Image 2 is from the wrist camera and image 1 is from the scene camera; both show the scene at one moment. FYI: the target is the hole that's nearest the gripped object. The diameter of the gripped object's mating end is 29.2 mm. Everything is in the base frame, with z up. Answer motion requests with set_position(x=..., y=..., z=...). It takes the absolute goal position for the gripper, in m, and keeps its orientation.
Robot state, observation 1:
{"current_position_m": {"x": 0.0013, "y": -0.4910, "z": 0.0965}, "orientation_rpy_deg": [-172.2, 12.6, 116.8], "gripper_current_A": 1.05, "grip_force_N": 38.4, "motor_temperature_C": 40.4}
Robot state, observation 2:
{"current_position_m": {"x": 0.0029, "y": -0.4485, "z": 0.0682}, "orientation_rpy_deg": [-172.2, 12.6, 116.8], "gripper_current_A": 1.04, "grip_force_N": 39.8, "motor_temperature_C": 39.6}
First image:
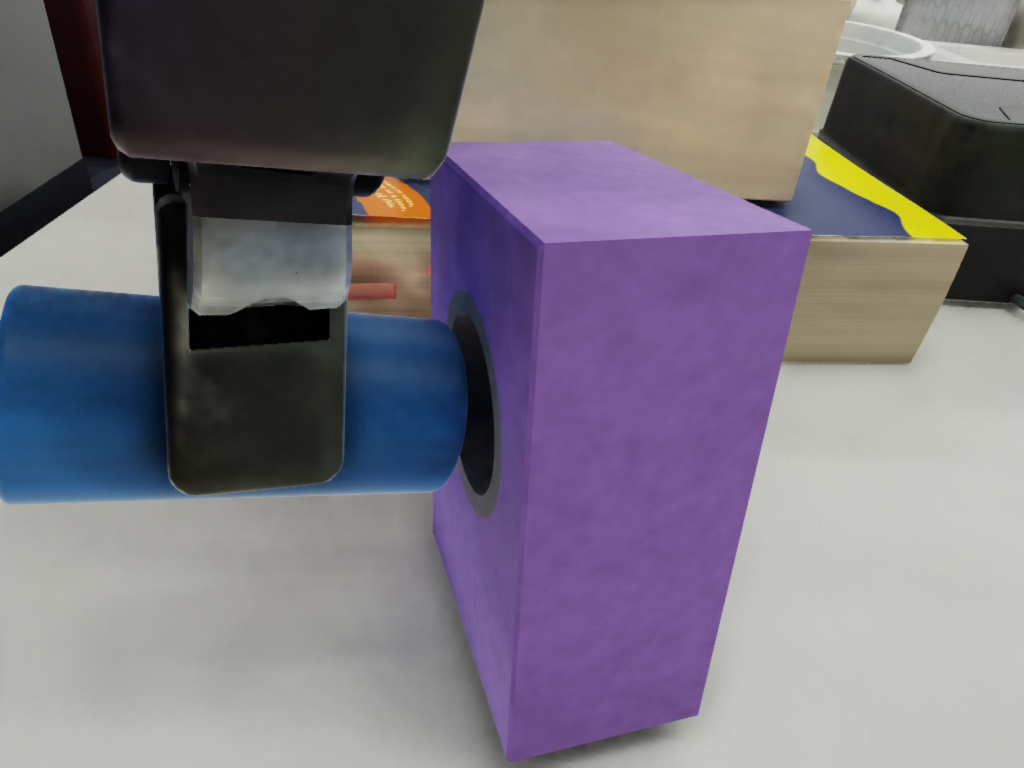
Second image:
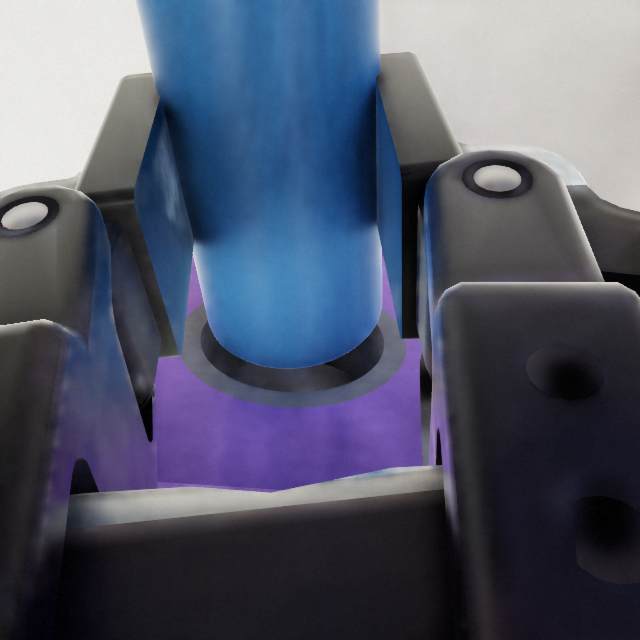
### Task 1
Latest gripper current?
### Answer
1.04 A

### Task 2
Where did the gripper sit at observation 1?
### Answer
{"x": 0.0013, "y": -0.4910, "z": 0.0965}
